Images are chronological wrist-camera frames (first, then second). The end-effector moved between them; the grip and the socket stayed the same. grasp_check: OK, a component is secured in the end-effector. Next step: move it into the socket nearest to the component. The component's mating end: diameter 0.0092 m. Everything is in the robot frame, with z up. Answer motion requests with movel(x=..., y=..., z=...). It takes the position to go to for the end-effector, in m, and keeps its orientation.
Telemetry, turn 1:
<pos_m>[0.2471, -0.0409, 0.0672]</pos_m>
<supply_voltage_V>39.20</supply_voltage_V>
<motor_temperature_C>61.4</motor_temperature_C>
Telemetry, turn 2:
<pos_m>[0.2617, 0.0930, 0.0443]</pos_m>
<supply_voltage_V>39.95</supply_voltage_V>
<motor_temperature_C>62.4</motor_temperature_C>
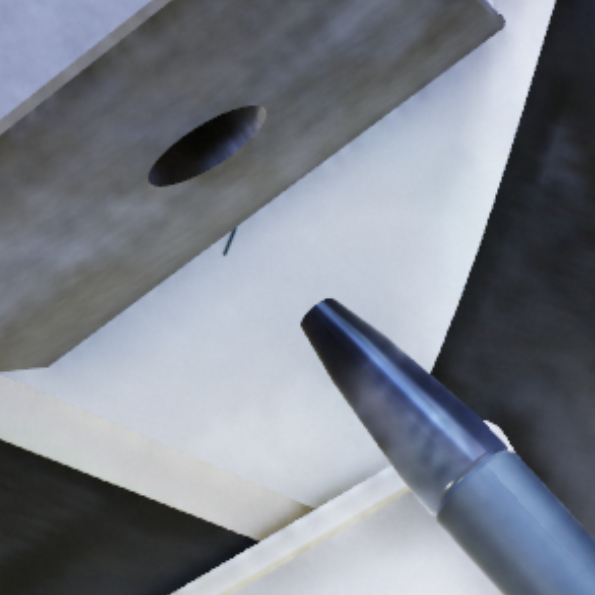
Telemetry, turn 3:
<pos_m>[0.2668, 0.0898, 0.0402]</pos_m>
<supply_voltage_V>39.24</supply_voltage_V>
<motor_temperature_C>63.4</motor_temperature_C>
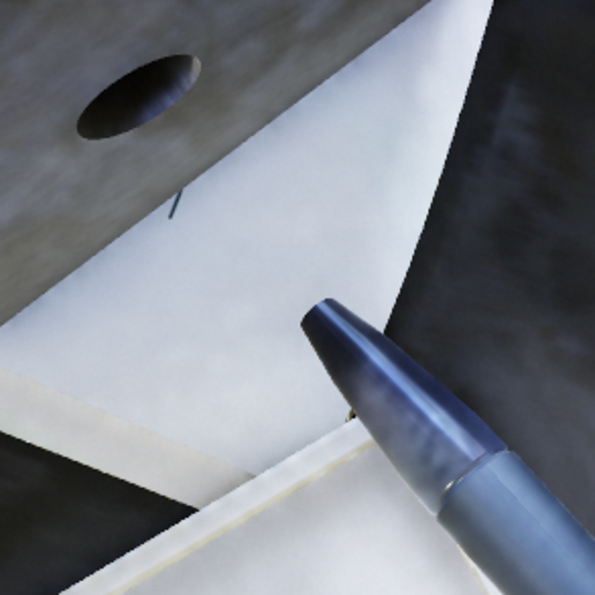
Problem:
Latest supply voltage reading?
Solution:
39.24 V
